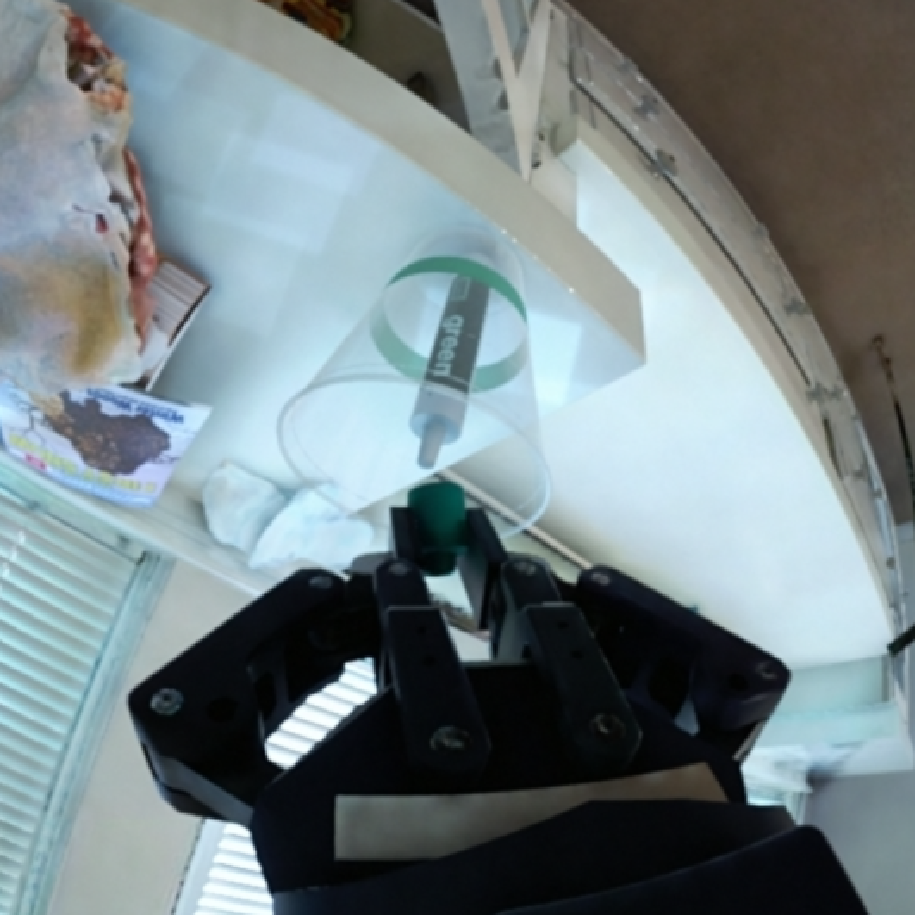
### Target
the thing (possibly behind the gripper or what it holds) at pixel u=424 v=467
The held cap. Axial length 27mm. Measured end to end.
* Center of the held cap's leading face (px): [435, 490]
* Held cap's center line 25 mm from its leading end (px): [438, 567]
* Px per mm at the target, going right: 3.2
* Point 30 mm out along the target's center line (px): [400, 552]
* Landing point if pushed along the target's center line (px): [438, 479]

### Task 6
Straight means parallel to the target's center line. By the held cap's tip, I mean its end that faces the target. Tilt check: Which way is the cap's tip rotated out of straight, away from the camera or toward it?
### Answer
The tip is rotated 9° toward the camera.

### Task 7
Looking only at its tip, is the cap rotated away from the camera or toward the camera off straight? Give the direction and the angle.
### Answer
Toward the camera, 9°

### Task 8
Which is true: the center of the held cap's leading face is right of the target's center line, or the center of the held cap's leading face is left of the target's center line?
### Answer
Right

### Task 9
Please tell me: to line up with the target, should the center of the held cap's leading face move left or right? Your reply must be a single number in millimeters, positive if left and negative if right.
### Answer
+5.2

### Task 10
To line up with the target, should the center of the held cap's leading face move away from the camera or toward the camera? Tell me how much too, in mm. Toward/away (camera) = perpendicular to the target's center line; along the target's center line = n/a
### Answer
Toward, 4.5 mm

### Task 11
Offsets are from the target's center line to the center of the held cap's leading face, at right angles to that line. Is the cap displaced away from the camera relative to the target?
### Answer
Yes
